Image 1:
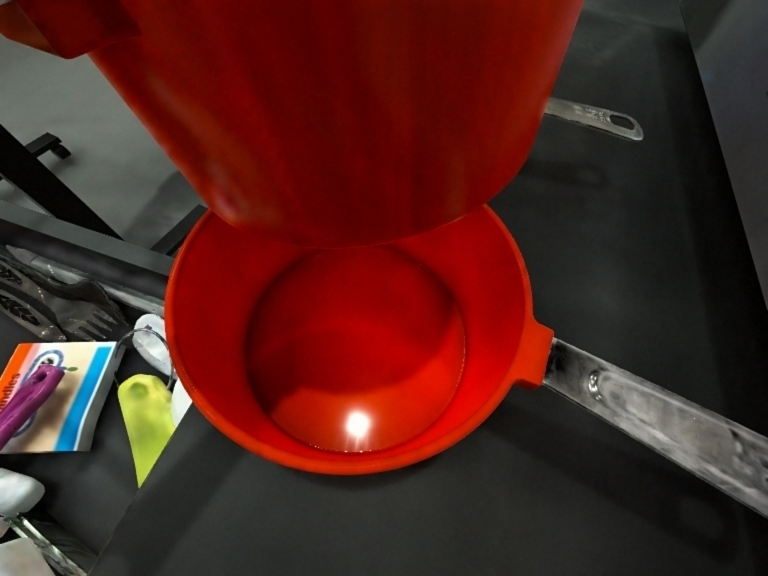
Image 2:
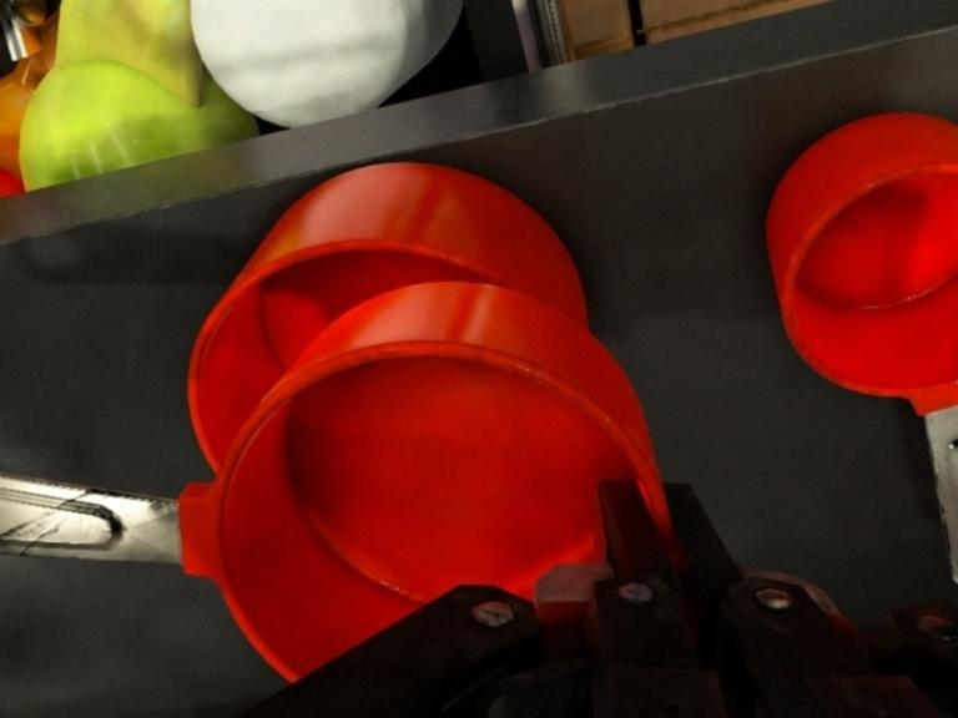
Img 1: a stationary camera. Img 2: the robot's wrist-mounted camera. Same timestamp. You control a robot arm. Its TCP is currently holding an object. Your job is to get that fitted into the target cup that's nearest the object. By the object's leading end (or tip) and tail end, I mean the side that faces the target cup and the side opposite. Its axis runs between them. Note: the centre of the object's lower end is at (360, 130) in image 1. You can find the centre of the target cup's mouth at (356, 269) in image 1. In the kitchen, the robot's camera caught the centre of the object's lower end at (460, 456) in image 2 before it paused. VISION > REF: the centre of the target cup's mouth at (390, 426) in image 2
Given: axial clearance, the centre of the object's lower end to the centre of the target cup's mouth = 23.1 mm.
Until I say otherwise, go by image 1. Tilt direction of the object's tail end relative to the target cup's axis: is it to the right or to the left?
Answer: Left
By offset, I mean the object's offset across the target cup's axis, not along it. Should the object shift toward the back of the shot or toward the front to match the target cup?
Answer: Toward the front
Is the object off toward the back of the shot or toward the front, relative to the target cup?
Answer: Toward the back
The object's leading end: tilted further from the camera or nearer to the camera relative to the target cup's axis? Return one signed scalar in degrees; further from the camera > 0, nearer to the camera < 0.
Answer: -6
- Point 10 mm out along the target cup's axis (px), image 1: (355, 245)
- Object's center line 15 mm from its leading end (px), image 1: (346, 50)
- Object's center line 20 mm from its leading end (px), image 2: (447, 512)
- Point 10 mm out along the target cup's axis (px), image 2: (382, 455)
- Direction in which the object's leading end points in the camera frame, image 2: [0.09, -0.38, 0.92]
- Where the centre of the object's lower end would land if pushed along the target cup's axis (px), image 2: (472, 386)
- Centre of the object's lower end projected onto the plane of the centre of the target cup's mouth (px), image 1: (360, 205)
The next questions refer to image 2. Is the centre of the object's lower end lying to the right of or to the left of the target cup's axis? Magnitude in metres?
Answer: 0.0152 m right
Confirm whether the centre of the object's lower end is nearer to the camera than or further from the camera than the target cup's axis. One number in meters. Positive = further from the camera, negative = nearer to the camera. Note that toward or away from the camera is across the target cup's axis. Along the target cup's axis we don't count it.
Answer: -0.0147
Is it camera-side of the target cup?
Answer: Yes.
